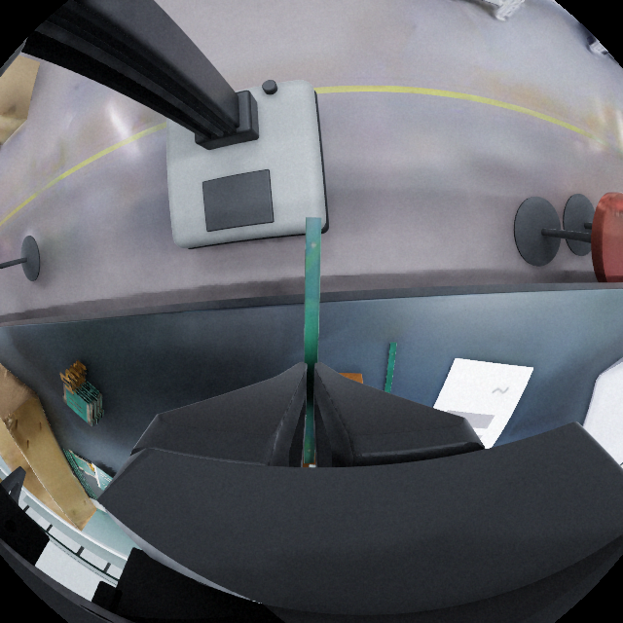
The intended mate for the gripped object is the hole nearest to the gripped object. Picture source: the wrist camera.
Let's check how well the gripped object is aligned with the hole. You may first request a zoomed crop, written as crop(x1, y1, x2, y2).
crop(260, 390, 360, 490)
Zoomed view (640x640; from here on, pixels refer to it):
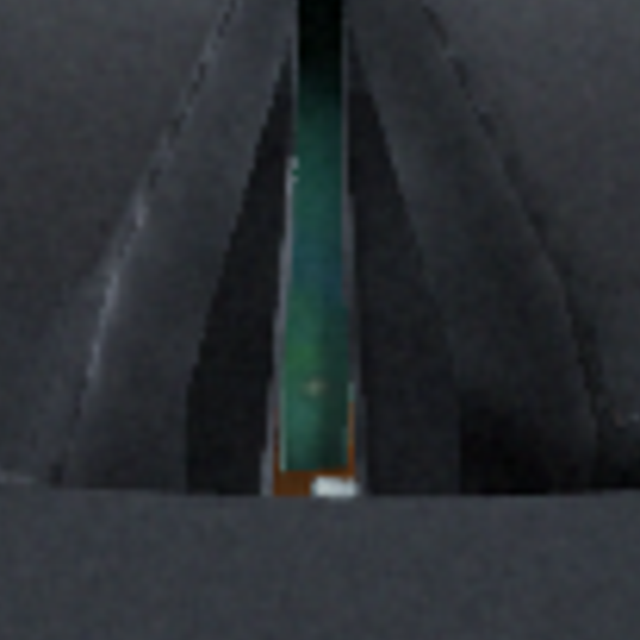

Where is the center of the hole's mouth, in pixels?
(354, 489)

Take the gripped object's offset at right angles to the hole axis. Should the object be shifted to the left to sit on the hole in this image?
No

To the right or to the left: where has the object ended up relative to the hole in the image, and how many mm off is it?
To the left, 3.1 mm

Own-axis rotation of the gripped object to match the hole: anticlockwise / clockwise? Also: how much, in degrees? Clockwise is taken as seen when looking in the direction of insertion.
Hard to tell from this view: probably between 34° clockwise and 5° clockwise. I'd look again from closer, or from another side.

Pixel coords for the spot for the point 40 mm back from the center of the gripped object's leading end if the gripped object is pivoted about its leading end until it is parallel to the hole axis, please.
(319, 52)

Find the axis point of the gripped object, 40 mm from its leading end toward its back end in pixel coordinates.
(321, 54)

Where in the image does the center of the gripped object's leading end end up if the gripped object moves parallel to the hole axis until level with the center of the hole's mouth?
(313, 469)

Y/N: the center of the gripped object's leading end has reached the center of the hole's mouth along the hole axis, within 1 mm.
Yes

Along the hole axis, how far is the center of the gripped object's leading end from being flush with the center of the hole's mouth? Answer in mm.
0.6 mm
